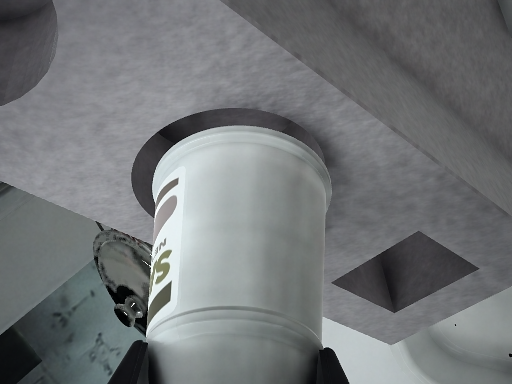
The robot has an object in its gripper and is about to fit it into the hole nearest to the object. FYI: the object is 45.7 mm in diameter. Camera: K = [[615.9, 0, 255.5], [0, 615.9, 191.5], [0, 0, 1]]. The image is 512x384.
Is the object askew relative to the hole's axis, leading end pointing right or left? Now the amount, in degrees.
Right, 6°
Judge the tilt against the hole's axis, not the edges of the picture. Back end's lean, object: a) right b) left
b
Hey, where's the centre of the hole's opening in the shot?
(229, 180)
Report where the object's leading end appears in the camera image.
(242, 189)
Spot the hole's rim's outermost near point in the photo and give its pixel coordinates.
(221, 108)
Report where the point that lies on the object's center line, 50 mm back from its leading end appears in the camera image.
(235, 372)
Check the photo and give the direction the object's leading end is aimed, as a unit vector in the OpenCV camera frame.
[0.01, -0.75, 0.66]
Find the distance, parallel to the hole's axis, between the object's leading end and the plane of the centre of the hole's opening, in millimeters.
3.9 mm
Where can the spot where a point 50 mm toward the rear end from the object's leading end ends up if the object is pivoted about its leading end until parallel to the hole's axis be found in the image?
(261, 373)
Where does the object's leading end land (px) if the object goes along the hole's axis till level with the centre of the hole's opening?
(241, 178)
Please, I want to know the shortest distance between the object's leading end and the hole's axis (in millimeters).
3.1 mm
